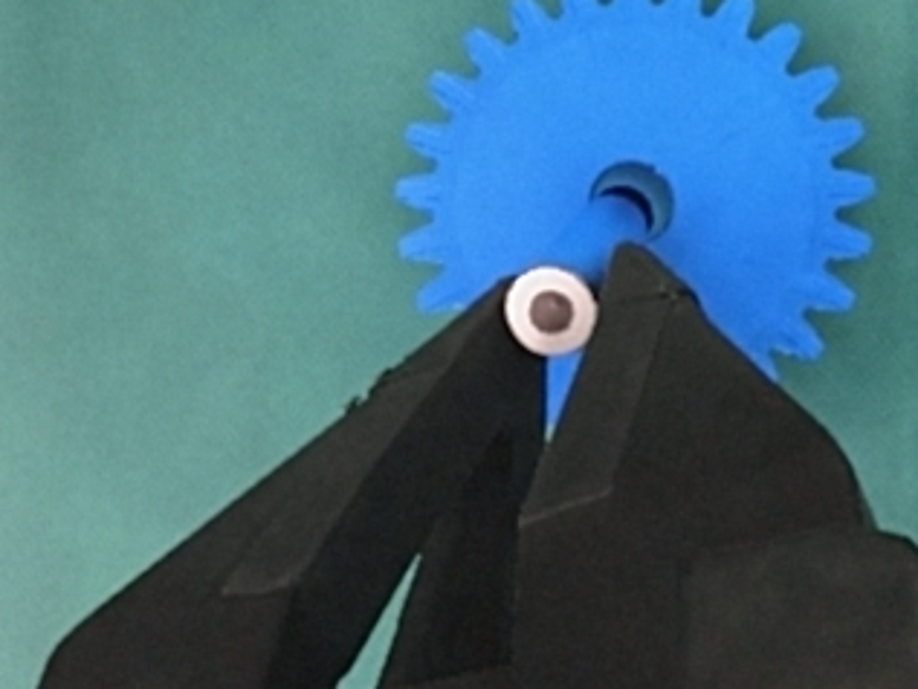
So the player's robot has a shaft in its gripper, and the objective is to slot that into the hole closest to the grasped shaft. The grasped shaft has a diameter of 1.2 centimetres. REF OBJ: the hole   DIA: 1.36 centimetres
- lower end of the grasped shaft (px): (611, 230)
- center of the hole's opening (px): (632, 202)
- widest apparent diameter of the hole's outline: 81 px
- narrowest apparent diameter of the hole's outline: 79 px
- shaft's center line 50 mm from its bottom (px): (551, 312)
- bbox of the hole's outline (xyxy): [591, 162, 672, 242]
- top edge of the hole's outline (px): (632, 162)
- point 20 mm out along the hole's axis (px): (638, 193)
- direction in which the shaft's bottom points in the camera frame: [0.24, -0.24, 0.94]
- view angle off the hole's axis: 5°
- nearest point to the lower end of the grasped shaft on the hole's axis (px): (633, 200)
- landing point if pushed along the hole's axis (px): (610, 231)
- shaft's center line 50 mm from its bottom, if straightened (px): (625, 212)

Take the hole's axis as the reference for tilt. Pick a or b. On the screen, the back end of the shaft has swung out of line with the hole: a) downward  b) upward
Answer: a

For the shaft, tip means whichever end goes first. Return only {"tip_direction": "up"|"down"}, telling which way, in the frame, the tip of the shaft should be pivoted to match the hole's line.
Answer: {"tip_direction": "down"}

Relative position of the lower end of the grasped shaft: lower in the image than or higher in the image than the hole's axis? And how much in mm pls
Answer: lower, 4.9 mm

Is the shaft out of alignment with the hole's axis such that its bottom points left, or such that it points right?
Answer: right

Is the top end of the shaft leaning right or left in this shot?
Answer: Left.
